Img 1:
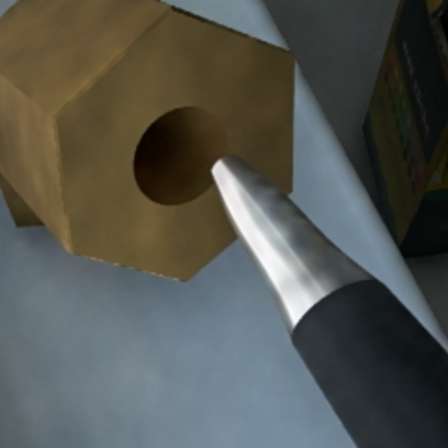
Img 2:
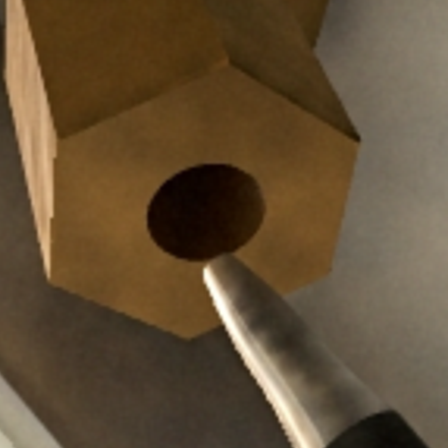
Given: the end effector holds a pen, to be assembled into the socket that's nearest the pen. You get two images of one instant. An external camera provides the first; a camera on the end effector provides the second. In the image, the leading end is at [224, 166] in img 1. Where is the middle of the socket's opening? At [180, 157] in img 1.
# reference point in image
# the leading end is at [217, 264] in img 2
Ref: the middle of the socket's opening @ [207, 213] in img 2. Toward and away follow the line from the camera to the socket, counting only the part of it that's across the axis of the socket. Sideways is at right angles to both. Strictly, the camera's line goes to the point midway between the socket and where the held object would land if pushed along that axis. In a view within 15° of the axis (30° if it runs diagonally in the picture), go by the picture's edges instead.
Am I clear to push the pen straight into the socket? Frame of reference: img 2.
No. Swing the pen's rear end 14 deg to the left and 16 deg toward the viewer, pivoting on its leading end. Shift the pen 2.0 mm away from the viewer. Then guide it straight in.
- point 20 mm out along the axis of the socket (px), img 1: [262, 214]
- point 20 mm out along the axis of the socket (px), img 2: [254, 343]
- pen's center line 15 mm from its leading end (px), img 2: [302, 378]
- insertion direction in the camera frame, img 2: [-0.35, -0.67, 0.66]
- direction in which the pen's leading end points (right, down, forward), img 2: [-0.59, -0.71, 0.38]
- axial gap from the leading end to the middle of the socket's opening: 10.3 mm
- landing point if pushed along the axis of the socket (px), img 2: [195, 201]
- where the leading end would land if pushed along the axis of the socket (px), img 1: [184, 140]
